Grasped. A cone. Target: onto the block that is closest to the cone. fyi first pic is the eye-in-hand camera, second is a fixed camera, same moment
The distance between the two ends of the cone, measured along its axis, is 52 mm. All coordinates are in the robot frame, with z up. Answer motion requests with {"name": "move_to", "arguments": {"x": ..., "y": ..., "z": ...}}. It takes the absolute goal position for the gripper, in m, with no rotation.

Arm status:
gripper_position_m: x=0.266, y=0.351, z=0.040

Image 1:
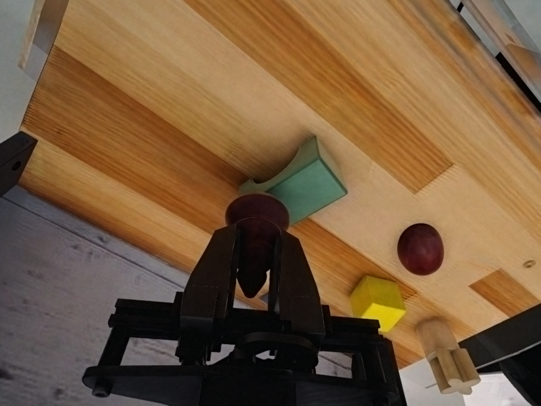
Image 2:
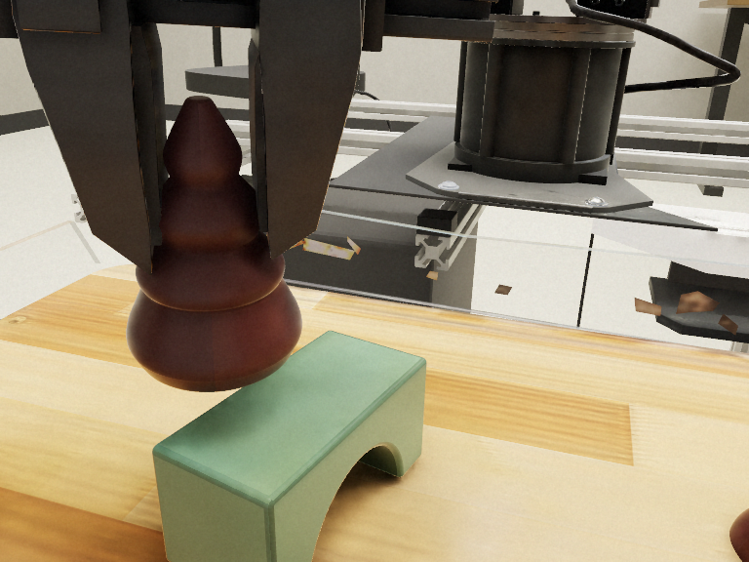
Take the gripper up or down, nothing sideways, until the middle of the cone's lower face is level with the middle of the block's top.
{"name": "move_to", "arguments": {"x": 0.266, "y": 0.351, "z": 0.027}}
